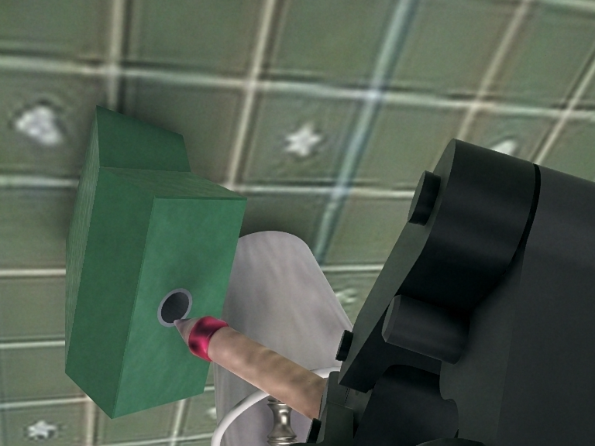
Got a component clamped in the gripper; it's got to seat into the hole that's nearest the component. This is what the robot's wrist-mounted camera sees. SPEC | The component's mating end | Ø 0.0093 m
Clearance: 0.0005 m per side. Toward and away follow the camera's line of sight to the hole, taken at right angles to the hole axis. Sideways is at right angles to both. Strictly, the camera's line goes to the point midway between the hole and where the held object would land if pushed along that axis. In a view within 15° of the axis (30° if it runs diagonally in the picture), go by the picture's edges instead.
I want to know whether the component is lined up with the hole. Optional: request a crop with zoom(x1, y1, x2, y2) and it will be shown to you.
zoom(100, 280, 250, 430)
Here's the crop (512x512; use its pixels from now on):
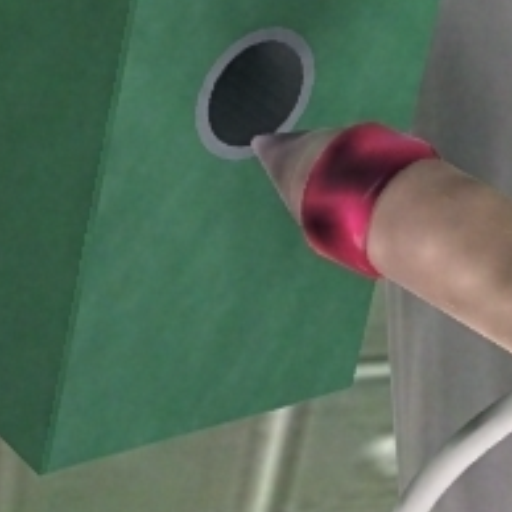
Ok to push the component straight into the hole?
No. Swing the component's back end 5° down in the image and 4° closer to the camera, pivoting on its leading end. Move the component 3.4 mm up in the image. Then push it straight in.
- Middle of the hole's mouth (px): (256, 93)
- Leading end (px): (254, 140)
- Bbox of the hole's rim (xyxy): [207, 40, 303, 147]
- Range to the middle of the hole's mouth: 19.7 cm
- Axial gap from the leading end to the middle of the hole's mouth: 3.0 mm
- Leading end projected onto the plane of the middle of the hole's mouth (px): (235, 126)
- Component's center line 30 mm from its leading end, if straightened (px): (472, 298)
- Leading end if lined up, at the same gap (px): (275, 107)
